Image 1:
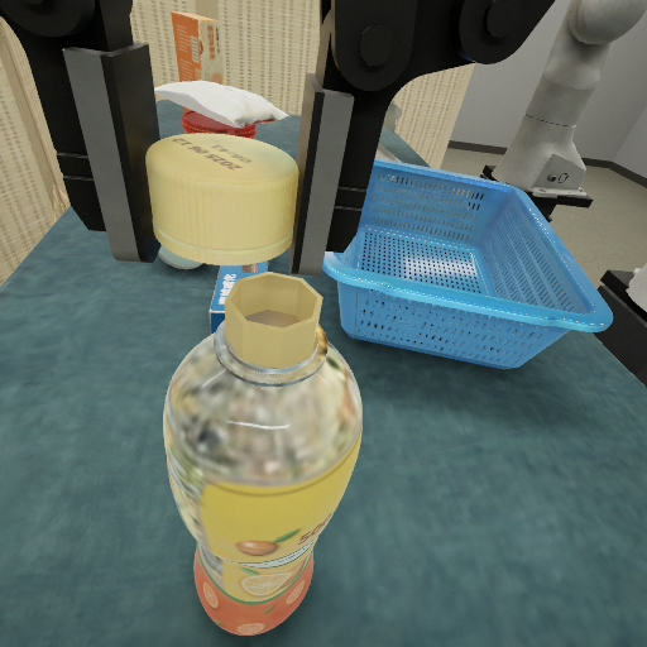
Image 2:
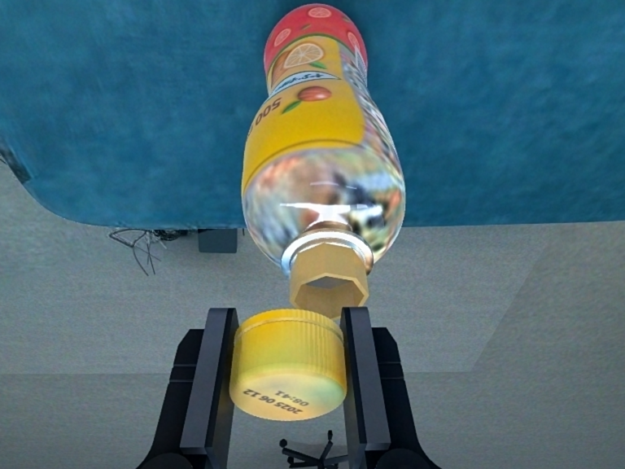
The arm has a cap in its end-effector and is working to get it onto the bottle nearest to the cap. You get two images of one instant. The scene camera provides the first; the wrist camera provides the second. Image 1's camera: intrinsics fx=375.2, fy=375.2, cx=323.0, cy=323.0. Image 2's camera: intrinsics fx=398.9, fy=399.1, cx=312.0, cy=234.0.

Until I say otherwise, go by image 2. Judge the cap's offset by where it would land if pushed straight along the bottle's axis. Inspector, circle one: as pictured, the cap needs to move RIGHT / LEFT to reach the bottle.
Right
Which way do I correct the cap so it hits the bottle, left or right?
right
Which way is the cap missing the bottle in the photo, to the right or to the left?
It's missing it to the left.
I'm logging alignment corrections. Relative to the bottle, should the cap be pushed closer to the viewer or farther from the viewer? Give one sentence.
It should be pushed farther from the viewer.
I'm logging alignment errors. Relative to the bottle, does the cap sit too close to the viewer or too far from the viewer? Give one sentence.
It sits too close to the viewer.
